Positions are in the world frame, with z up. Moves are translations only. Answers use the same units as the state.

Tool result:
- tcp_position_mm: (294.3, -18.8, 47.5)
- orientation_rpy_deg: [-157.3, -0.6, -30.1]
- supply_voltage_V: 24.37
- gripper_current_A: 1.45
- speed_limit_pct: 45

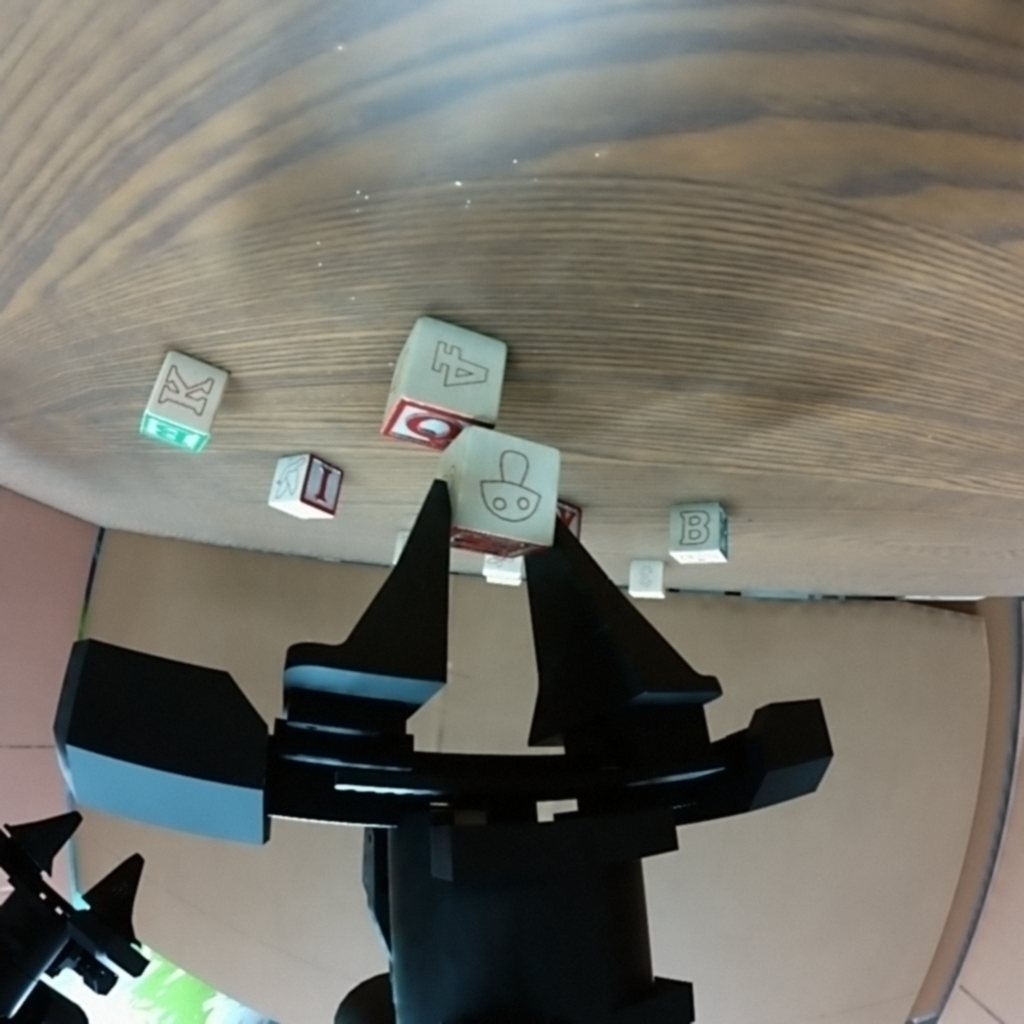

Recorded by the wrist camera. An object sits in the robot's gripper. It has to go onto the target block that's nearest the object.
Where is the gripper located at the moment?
(294.3, -18.8, 47.5)
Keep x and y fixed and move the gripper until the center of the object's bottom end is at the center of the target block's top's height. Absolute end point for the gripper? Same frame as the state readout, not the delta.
(294.3, -18.8, 44.4)
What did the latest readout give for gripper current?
1.45 A
